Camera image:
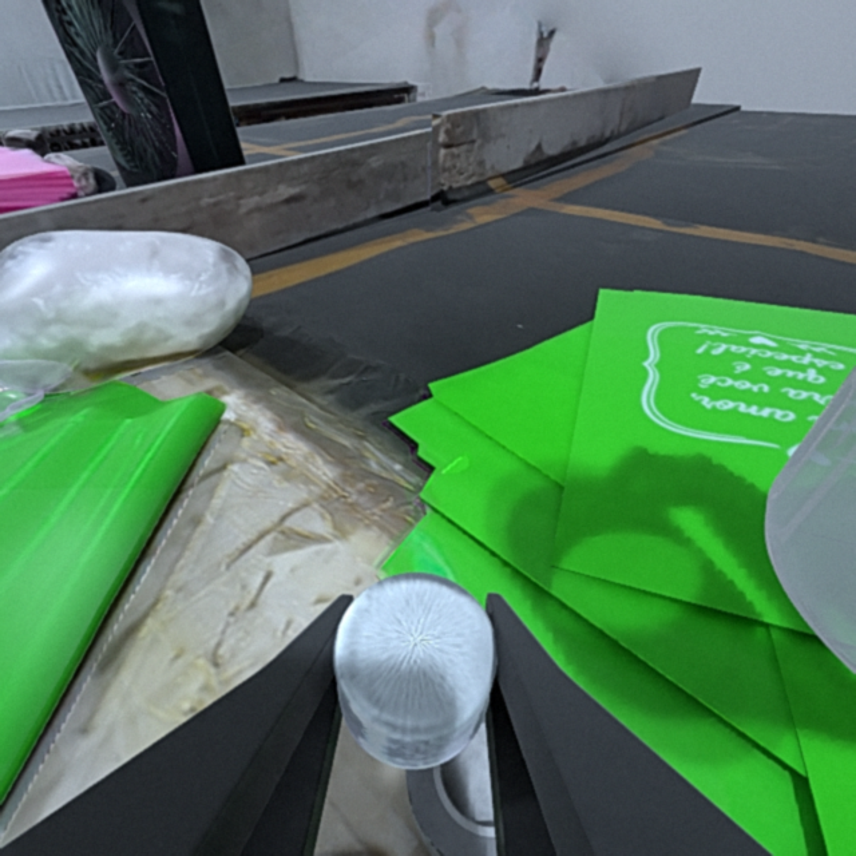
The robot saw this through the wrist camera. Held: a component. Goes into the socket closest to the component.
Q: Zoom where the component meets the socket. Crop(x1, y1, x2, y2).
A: crop(180, 416, 620, 856)
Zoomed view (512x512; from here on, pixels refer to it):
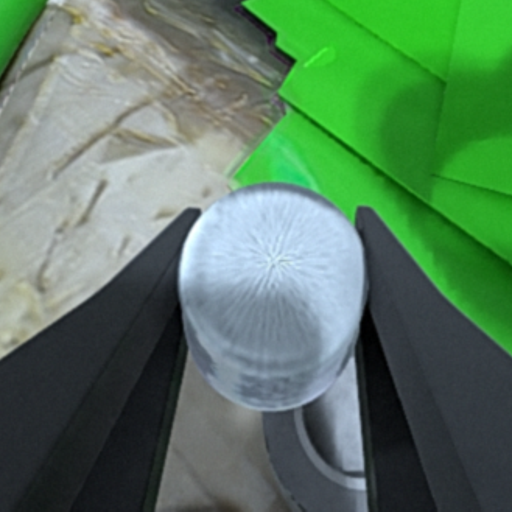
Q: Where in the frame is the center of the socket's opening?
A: x=356, y=406
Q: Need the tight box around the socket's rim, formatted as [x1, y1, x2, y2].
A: [301, 345, 412, 478]
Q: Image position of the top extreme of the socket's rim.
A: x=351, y=345
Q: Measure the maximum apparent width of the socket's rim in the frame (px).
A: 134 px
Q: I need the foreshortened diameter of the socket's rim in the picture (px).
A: 110 px
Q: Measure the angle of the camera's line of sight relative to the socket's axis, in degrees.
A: 15°
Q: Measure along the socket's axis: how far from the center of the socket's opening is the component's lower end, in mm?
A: Unclear when looking along the axis: roughly 81 to 102 mm. A look from the side would help.
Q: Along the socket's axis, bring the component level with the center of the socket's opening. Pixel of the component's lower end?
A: x=287, y=436
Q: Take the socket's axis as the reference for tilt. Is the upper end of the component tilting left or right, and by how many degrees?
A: Right, 4 degrees
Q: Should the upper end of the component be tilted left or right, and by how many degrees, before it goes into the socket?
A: Left, 4 degrees
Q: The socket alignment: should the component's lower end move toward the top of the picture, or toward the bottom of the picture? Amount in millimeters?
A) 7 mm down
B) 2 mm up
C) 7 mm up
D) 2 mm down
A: C
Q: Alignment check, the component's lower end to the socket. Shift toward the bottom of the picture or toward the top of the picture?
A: up
